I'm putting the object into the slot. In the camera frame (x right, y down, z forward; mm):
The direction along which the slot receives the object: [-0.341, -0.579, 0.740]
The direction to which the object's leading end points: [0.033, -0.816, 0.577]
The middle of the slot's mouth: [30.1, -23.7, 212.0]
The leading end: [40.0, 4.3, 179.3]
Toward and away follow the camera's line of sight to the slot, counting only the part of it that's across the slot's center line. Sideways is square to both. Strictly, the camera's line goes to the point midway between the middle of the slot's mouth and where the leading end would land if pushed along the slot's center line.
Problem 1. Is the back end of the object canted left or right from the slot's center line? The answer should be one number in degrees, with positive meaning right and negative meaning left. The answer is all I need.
-27
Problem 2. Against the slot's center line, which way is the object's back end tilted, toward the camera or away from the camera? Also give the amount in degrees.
0°
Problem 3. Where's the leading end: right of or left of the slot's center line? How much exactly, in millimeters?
left, 5 mm
